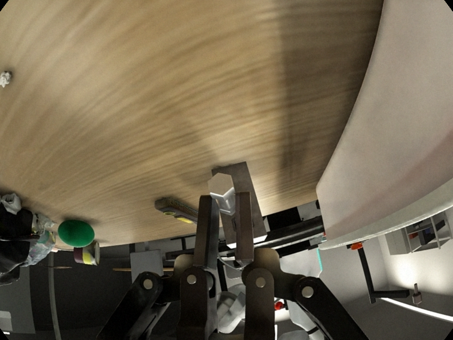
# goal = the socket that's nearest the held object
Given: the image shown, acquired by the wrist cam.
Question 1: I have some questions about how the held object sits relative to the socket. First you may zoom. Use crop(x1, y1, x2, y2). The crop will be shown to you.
crop(210, 170, 310, 270)
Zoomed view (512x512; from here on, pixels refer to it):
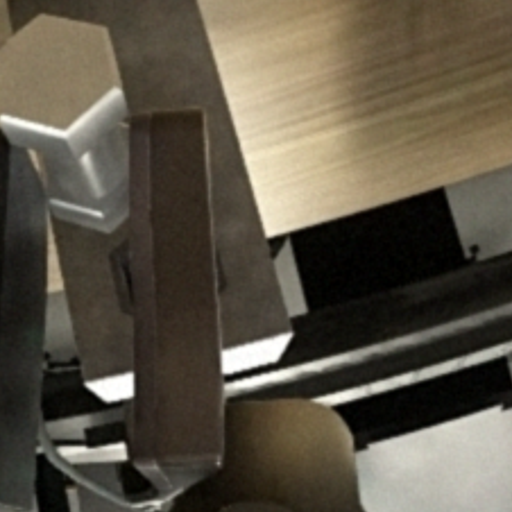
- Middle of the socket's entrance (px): [167, 271]
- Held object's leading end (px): [99, 182]
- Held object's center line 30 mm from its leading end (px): [53, 77]
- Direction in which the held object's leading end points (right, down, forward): [0.15, 0.49, 0.86]
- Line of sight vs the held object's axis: 21°
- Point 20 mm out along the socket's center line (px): [161, 240]
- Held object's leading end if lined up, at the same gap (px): [155, 205]
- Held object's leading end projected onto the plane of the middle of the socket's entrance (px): [124, 252]
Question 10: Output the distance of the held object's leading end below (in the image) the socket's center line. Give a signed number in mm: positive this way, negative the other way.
-3
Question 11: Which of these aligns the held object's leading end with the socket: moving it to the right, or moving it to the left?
Right
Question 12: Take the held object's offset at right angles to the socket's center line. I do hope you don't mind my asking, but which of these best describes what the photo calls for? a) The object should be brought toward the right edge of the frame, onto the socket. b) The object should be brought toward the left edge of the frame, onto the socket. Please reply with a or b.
a
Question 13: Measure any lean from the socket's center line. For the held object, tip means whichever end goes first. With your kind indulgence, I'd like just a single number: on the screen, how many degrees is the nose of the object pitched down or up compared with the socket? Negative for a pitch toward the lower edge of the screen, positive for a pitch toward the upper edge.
-2°
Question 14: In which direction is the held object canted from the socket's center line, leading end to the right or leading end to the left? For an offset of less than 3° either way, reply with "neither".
neither
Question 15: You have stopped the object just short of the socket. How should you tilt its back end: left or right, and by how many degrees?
Right, 2°
